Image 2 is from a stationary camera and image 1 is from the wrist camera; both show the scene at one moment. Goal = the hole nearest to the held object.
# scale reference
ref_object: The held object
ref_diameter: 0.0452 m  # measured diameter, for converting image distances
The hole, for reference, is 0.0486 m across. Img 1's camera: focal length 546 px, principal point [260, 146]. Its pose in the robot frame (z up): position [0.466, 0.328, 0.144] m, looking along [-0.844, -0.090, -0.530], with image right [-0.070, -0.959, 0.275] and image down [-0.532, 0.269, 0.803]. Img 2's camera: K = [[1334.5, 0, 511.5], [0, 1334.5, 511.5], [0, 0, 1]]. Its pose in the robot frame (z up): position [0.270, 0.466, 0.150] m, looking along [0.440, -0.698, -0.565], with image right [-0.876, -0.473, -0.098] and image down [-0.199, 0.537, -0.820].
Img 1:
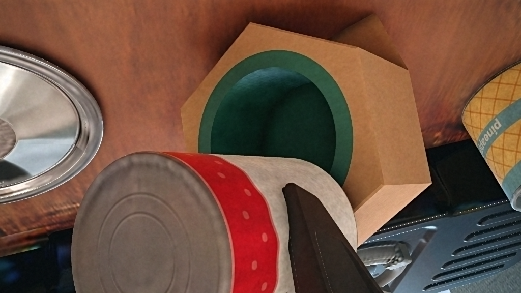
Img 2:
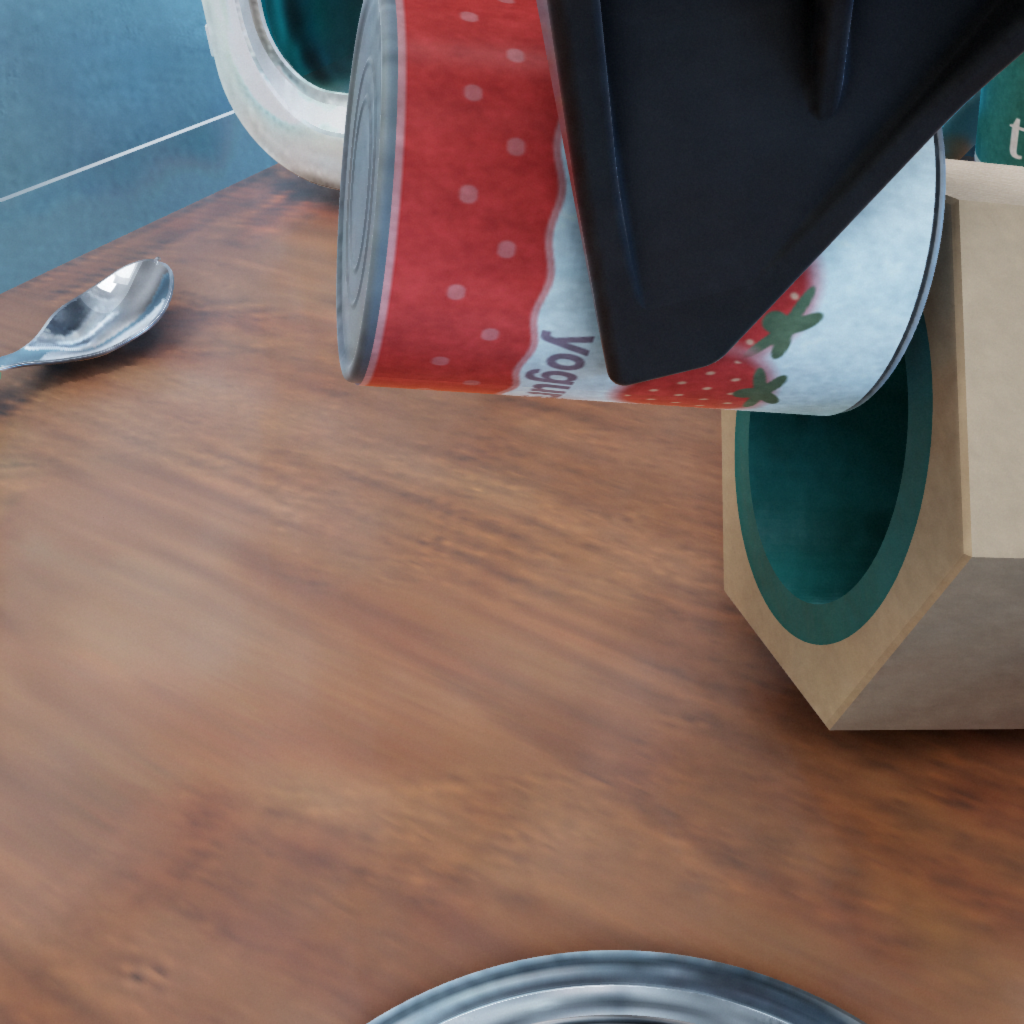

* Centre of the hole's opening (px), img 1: [268, 141]
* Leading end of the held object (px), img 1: [289, 233]
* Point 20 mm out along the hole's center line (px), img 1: [231, 138]
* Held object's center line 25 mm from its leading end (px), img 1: [241, 241]
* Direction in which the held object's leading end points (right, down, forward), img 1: [0.55, 0.04, 0.83]
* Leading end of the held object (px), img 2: [850, 234]
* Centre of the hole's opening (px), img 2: [818, 430]
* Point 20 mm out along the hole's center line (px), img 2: [683, 423]
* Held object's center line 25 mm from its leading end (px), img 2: [658, 215]
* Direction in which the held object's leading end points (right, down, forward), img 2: [0.97, 0.05, 0.22]
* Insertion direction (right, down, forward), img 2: [0.97, 0.03, 0.23]
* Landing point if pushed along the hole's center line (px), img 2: [896, 238]
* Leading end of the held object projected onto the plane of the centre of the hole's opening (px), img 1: [299, 231]

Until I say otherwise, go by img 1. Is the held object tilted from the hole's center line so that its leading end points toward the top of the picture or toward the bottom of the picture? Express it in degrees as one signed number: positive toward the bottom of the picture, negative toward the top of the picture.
0

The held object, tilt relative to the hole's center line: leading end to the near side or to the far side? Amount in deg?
Far side, 1 degree

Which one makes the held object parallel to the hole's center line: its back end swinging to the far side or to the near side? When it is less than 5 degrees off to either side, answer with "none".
none

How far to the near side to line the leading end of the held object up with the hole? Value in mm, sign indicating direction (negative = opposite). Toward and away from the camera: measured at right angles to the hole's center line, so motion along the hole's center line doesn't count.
-11

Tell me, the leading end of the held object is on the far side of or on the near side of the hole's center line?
Near side

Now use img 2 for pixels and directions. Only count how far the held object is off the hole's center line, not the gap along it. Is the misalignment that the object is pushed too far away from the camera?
No
